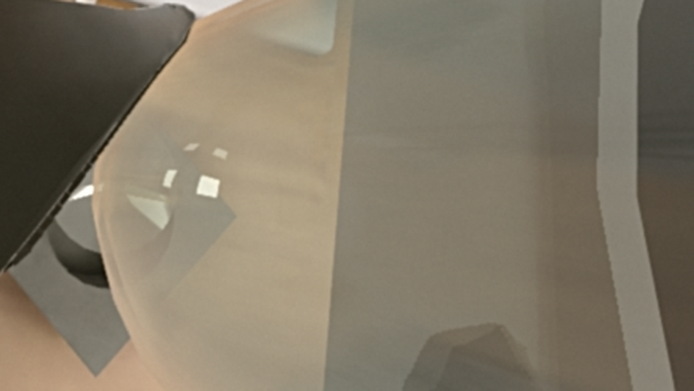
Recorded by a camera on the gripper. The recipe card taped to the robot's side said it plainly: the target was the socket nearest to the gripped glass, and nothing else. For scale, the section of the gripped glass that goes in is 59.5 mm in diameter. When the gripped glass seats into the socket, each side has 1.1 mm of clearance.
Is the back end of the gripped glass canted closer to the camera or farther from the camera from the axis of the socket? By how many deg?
Closer, 3°

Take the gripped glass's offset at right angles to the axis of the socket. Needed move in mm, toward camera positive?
-6 mm

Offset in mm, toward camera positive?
6 mm

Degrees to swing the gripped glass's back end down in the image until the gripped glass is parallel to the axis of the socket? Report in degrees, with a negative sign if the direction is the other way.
-1

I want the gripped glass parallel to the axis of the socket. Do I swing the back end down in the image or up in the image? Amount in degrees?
Up, 1°
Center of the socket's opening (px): (112, 216)
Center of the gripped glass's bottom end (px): (114, 182)
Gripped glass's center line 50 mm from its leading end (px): (150, 187)
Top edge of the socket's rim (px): (123, 149)
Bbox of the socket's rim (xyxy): [45, 147, 173, 288]
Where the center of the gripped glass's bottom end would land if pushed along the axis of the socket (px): (105, 181)
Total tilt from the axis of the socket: 4°
